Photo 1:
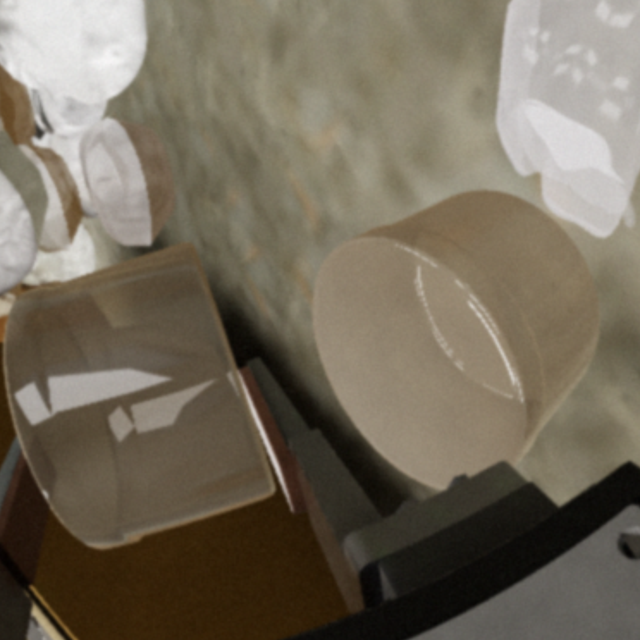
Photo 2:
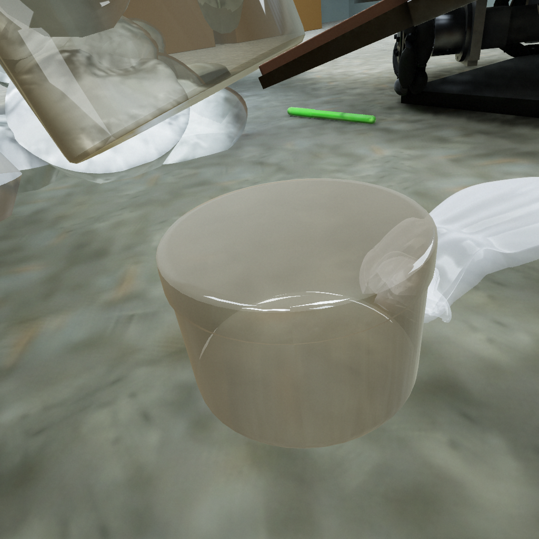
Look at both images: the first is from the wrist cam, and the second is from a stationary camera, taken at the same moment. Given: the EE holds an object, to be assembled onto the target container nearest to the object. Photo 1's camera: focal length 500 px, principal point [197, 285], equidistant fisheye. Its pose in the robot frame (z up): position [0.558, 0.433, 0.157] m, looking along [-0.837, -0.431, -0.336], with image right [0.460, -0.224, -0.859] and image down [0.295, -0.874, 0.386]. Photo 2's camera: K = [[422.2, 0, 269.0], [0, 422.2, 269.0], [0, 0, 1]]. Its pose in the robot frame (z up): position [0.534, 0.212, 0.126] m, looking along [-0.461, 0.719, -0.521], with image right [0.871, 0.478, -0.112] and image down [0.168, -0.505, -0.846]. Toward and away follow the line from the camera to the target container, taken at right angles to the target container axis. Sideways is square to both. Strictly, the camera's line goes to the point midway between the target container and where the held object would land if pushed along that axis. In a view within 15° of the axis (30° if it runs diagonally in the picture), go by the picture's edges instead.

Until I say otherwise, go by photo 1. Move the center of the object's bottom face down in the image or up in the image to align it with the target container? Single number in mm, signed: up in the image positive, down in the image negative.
-31.6

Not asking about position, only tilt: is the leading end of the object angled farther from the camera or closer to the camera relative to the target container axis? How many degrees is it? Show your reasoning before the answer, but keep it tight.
If it were straight, the object would be seen about 71° from end-on
It's seen about 89° from end-on
Its back end leans 89 - 71 = 18° farther from the camera, so its leading end points closer to the camera
Answer: closer, 18°

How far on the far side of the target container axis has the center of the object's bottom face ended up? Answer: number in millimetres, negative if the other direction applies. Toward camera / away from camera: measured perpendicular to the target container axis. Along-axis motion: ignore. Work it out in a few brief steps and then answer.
Photo 1: leading end at [234, 367], target container at [401, 376]
Photo 2: leading end at [189, 104], target container at [291, 225]
Let g be the gap along the axis, d the offset away from photo 1's camera, and s the offset downward in photo 1
s ≈ -31.6 mm
In photo 1 it looks 43.7 mm out along the axis: 0.82 g + 0.57 d + 0.07 s = 43.7
In photo 2 it looks -31.6 mm across the axis (right is positive): -0.96 d + 0.26 s = -31.6
Solving: g = 39.1 mm, d = 24.4 mm
Answer: 24.4

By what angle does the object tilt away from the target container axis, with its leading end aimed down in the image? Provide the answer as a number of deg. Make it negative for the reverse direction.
11

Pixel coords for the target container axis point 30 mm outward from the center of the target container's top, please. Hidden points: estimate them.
[332, 424]

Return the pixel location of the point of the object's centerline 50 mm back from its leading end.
[97, 410]

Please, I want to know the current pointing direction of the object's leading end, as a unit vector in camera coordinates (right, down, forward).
[0.95, -0.32, -0.01]

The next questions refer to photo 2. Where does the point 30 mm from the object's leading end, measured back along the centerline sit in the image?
[142, 15]

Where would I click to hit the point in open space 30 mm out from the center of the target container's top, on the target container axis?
[283, 138]

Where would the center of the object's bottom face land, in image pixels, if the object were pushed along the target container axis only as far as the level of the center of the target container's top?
[210, 207]

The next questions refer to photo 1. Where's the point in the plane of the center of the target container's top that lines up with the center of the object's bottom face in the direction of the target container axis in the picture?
[322, 319]
